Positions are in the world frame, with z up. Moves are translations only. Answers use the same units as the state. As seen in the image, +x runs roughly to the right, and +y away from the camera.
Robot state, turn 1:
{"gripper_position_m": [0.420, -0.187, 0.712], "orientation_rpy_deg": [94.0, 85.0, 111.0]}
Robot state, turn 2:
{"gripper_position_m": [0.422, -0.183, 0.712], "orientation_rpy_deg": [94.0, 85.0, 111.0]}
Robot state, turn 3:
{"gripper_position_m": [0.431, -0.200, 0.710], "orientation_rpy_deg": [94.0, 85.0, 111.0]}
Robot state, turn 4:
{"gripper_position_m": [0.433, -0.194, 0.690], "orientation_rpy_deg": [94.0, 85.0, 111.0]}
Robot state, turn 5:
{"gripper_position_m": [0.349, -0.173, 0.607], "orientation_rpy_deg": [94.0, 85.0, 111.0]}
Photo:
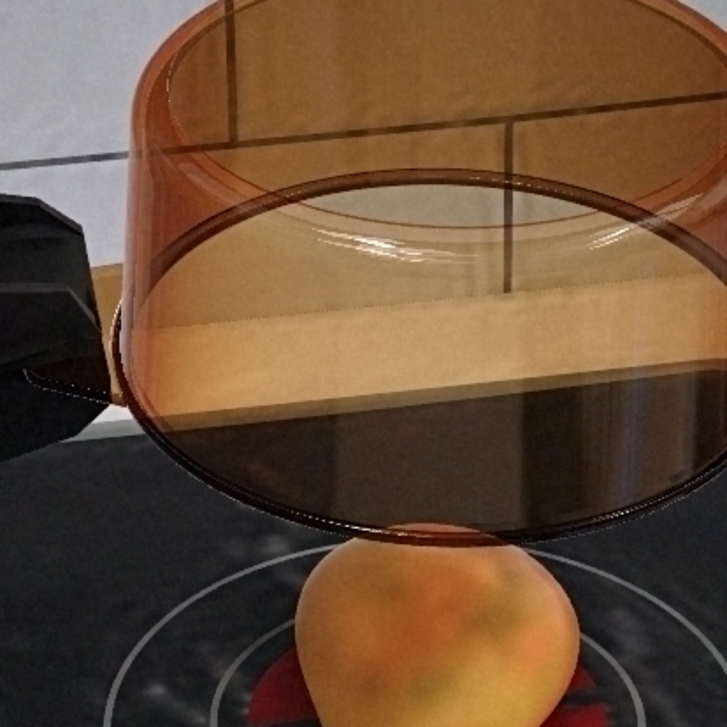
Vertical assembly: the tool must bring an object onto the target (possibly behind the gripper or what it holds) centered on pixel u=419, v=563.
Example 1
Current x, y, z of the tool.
[0.349, -0.173, 0.607]
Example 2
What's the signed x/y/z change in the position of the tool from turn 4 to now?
[-0.084, 0.021, -0.083]
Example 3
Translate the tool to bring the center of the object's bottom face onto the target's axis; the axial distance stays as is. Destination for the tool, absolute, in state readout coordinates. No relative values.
[0.346, -0.170, 0.607]
